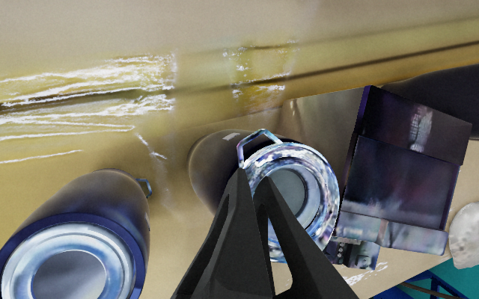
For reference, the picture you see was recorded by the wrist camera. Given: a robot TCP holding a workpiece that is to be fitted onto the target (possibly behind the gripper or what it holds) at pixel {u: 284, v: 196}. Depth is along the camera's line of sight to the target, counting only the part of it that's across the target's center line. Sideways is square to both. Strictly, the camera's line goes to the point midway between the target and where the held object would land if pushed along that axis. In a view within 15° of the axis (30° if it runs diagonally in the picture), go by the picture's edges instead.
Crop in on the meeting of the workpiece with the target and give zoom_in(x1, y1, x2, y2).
zoom_in(180, 109, 370, 299)
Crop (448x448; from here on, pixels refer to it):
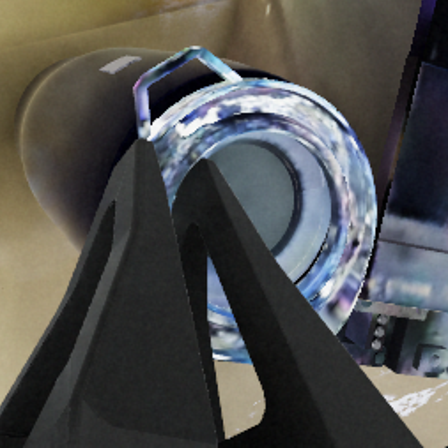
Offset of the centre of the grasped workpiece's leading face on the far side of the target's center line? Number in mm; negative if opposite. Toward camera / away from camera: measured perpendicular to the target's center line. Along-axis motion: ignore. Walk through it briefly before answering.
Leading end at (240, 212), target at (246, 206)
Gap along the axis ≈ 8.1 mm
Pushed straight on, it lands at (226, 204)
Its miss has a component of 18.4 px closer to the camera
Scale that way ≈ 3.34 px/mm
Offset = 18.4 / 3.34 = 5.5 mm
Final answer: -5.5
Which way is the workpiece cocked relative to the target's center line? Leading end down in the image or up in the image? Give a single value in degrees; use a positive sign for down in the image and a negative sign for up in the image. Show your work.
Leading end at (240, 212)
10 mm back along its center line: (259, 223)
If it were straight, that would be at (259, 222)
The difference has a component of 0.9 px down in the image
At about 4.21 px/mm, that's 0.9 / 4.21 = 0.2 mm
Its rear end leans asin(0.2 / 10) = 1° that way, so its leading end points up in the image
Final answer: -1
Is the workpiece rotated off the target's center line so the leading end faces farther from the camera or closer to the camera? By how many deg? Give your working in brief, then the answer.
Leading end at (240, 212)
10 mm back along its center line: (259, 223)
If it were straight, that would be at (259, 222)
The difference has a component of 0.2 px closer to the camera
At about 3.66 px/mm, that's 0.2 / 3.66 = 0.1 mm
Its rear end leans asin(0.1 / 10) = 1° that way, so its leading end points farther from the camera
Final answer: farther, 1°
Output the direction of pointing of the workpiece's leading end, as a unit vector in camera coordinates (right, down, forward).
[-0.30, -0.10, 0.95]
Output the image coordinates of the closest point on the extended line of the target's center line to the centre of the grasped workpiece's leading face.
(261, 214)
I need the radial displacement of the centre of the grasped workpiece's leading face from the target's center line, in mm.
5.8 mm
